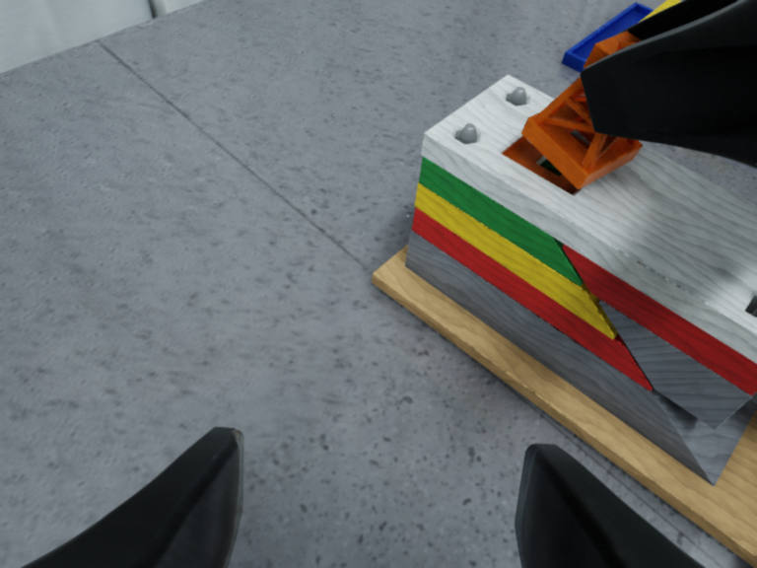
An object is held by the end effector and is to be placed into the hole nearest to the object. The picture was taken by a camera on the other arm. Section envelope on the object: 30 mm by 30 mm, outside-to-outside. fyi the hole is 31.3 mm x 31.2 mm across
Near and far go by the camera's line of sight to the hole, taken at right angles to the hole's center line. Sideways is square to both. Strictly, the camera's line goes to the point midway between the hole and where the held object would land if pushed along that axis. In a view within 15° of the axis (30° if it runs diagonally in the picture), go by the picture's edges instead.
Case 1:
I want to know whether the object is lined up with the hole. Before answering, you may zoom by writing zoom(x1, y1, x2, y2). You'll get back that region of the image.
zoom(470, 70, 690, 290)
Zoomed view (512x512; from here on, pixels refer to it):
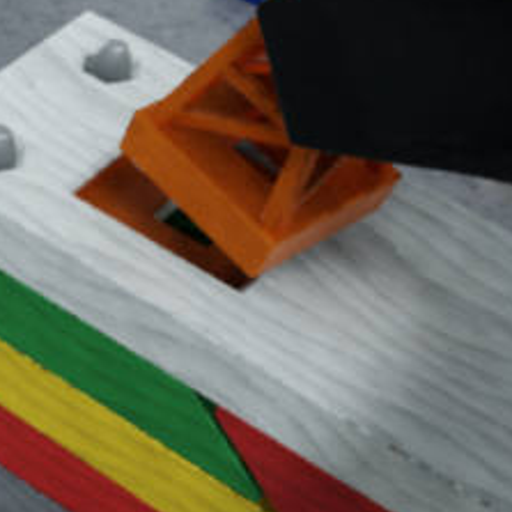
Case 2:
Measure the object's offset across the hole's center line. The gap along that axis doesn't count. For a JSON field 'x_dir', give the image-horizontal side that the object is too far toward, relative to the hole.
right
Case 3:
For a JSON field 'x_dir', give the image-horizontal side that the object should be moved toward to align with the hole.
left
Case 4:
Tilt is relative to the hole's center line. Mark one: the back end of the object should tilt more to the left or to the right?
left
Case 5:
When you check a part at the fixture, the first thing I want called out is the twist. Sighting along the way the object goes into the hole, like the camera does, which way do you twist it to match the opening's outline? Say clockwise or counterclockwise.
counterclockwise
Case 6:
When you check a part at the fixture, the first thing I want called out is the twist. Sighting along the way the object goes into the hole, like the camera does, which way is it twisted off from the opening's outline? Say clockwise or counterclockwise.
clockwise
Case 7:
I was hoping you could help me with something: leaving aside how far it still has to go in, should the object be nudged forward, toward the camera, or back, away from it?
back
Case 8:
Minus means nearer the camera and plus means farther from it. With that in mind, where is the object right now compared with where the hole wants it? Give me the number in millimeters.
-2.0 mm
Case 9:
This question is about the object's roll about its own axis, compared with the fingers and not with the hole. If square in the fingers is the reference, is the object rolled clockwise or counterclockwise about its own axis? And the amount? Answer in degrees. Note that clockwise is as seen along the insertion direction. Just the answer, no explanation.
12° clockwise
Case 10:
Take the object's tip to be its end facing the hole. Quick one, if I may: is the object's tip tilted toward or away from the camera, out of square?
Away
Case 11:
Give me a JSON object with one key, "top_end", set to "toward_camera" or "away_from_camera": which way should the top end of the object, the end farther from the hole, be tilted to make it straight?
{"top_end": "away_from_camera"}
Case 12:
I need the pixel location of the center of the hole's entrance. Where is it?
(205, 191)
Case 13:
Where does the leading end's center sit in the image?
(247, 180)
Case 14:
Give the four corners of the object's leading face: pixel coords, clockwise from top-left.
(114, 149), (245, 88), (378, 211), (249, 282)
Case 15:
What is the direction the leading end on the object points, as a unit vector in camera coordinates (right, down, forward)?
[-0.16, 0.53, 0.84]
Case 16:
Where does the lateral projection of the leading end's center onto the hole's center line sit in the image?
(216, 162)
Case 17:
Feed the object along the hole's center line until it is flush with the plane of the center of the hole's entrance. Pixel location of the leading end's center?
(235, 209)
